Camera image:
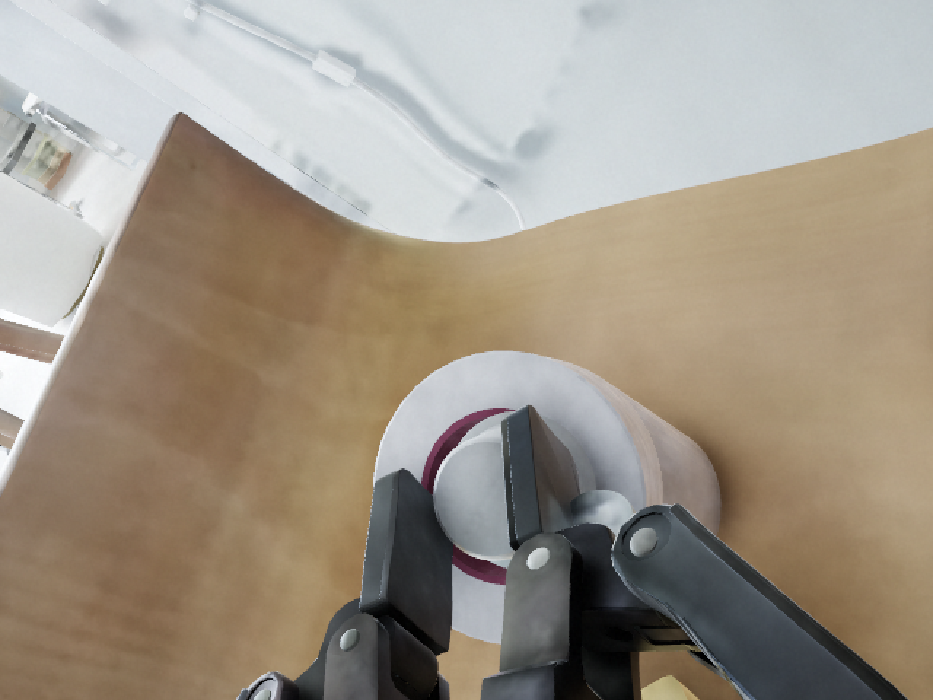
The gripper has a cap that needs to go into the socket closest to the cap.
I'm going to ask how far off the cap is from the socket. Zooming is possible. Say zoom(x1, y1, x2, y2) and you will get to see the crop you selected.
zoom(310, 290, 650, 630)
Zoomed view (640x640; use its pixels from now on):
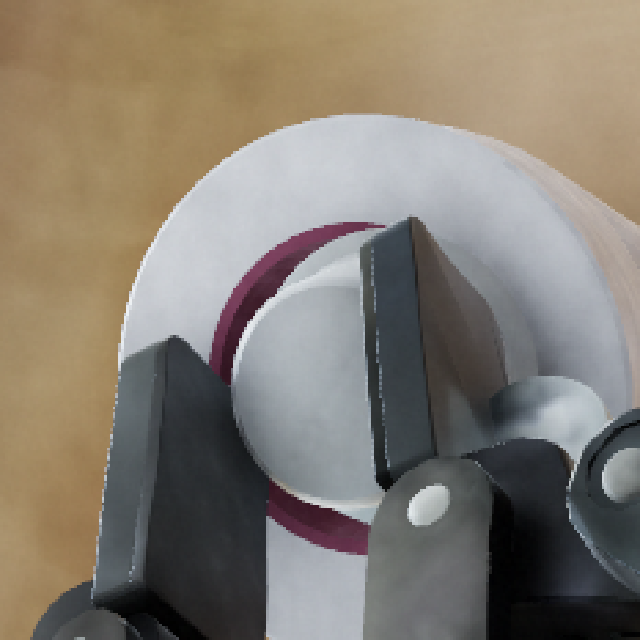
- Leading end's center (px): (393, 375)
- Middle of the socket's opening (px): (355, 387)
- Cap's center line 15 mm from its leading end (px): (355, 386)
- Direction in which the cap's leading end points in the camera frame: [0.38, 0.08, 0.92]
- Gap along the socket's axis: 1 mm
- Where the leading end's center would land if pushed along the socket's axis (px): (395, 375)
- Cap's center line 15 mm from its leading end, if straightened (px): (353, 387)

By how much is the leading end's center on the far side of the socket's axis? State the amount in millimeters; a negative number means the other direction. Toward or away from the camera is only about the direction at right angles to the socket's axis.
-6

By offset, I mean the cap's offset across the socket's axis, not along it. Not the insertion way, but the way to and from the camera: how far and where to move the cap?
6 mm farther from the camera

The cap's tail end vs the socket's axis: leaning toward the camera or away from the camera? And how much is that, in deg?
Toward, 1 degree
